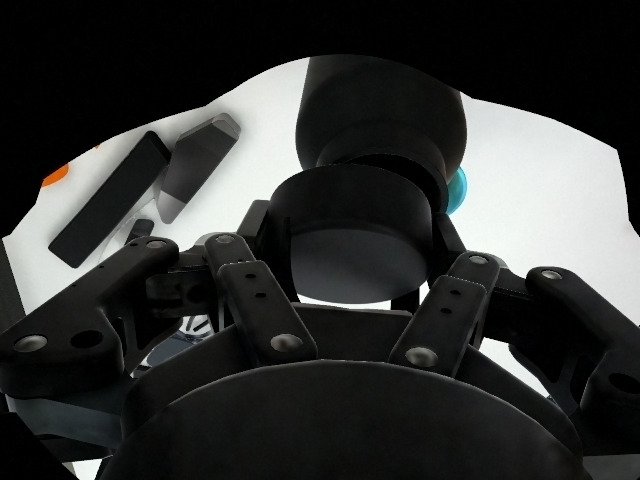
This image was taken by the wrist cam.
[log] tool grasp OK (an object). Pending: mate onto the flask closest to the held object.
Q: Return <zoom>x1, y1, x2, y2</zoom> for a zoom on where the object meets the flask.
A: <zoom>180, 30, 550, 400</zoom>
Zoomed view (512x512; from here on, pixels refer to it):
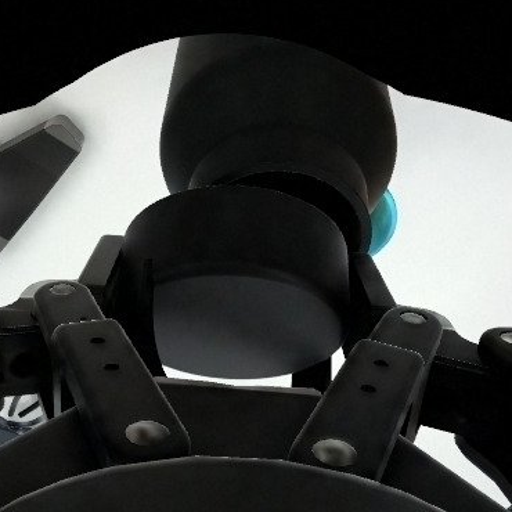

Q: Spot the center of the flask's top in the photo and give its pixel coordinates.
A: [276, 240]

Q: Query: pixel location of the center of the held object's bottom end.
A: [233, 255]

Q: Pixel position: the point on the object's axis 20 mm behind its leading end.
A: [230, 320]

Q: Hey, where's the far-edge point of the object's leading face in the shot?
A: [234, 310]

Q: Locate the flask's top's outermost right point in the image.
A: [372, 242]

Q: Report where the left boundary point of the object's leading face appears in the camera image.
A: [124, 252]

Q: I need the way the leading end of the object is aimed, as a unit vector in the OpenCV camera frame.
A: [0.07, -0.85, 0.52]

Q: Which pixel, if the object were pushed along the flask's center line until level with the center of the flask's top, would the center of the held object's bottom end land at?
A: [234, 236]

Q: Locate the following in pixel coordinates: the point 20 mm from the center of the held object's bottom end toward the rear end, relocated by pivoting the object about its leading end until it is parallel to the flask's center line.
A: [230, 309]

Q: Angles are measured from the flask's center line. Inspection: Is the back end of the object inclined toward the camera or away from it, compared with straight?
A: The back end is inclined 13° away from the camera.

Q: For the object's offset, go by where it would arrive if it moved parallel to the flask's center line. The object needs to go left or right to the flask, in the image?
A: Right

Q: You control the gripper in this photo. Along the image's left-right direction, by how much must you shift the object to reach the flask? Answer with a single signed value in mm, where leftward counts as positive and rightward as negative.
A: -11.4 mm

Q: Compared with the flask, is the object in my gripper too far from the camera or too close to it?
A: It's too close to the camera.

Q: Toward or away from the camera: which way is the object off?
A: Toward the camera

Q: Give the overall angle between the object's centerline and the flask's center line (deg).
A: 13
